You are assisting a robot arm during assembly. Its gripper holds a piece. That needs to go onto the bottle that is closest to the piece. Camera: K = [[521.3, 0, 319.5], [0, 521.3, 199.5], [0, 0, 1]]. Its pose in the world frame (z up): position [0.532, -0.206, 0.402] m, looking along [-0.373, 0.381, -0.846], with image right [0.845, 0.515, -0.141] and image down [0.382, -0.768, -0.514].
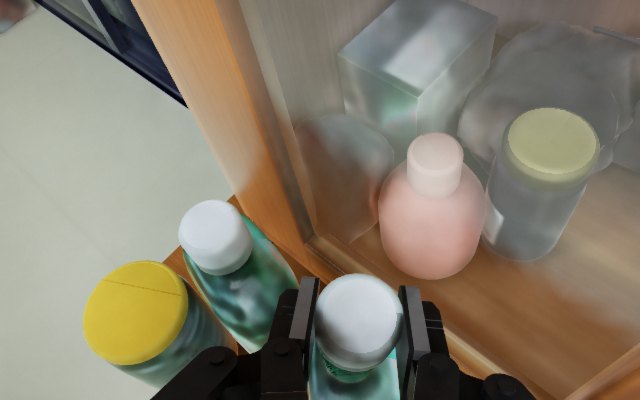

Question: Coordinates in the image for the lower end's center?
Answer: (355, 329)
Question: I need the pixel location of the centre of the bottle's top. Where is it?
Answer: (345, 341)
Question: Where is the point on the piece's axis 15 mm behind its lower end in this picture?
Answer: (357, 320)
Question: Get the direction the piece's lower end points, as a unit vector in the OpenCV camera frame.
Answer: [0.00, 0.42, 0.91]
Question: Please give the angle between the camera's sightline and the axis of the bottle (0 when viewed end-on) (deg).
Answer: 17 degrees
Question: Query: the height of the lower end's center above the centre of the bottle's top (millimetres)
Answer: 14.3 mm
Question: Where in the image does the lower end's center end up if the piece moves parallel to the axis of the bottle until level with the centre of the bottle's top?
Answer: (358, 339)
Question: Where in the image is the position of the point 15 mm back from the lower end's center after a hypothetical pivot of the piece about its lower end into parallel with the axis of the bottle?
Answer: (351, 316)
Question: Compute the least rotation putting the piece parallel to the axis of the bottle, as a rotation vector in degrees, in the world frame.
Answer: [-1, -10, 0]
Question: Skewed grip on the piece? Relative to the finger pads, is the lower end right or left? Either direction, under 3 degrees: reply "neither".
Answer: neither
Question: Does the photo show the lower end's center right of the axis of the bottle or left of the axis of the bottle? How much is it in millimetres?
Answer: Right, 5.1 mm
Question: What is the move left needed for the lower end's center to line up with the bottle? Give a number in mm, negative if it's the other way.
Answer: 5.1
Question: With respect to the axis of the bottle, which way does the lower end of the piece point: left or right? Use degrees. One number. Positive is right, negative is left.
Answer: -6
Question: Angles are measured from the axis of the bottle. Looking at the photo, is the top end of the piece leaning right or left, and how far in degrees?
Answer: Right, 6°
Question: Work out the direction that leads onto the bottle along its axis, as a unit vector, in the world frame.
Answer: [0.00, 0.00, -1.00]
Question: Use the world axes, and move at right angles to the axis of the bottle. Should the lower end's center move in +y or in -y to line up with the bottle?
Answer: -y
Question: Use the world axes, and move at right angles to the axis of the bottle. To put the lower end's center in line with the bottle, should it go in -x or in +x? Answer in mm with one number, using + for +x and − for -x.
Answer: -4.1
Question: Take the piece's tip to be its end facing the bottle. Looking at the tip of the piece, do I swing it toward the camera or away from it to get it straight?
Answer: Toward
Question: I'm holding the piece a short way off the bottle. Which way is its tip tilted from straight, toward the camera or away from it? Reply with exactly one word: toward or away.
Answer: away
